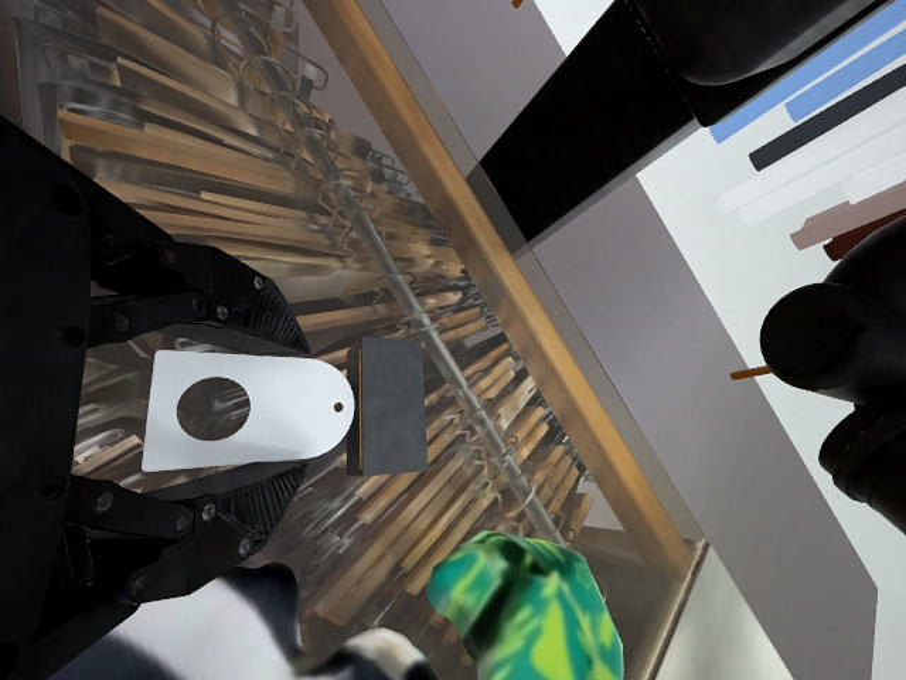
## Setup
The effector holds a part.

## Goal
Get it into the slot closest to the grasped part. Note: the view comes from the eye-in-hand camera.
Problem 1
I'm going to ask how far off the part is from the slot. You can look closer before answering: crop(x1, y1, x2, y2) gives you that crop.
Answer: crop(80, 230, 390, 540)
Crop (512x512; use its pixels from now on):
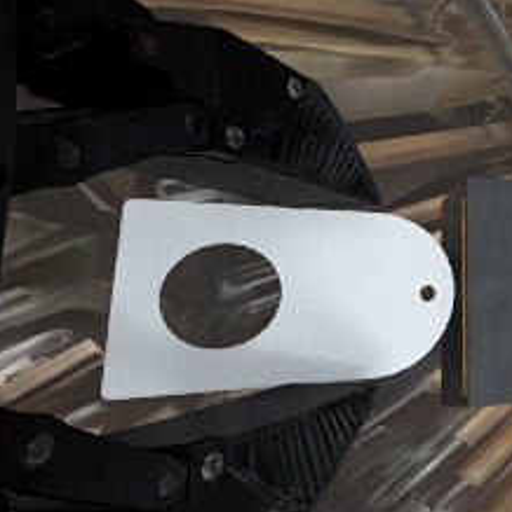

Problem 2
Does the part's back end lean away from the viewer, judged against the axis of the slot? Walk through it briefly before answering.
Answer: If it were straight, the part would be seen about 73° from end-on
It's seen about 69° from end-on
Its back end leans 73 - 69 = 4° toward the viewer, so its leading end points away from the viewer
=> no

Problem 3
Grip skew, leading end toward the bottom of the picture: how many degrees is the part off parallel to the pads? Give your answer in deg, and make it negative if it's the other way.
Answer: +1

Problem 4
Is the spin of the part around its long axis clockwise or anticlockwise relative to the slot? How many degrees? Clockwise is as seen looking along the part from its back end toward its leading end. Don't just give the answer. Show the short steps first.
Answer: Across its leading end, its midline runs from [452, 319] to [454, 267]
Matched to the slot, that would run from [454, 319] to [453, 267]
So it's rolled about 7° clockwise
=> clockwise, 7 deg

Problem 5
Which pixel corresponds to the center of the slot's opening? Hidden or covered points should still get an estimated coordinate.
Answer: [463, 292]

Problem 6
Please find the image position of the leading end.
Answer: [453, 293]

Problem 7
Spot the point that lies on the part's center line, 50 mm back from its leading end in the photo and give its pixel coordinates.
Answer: [283, 295]

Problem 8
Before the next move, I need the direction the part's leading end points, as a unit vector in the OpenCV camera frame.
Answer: [0.82, 0.09, 0.56]

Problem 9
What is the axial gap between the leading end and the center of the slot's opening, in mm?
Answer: 2.4 mm

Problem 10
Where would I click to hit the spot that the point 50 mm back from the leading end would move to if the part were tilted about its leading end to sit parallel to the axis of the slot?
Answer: [282, 293]

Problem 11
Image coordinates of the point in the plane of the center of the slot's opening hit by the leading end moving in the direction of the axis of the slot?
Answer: [460, 293]

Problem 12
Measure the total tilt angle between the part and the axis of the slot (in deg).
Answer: 4 deg
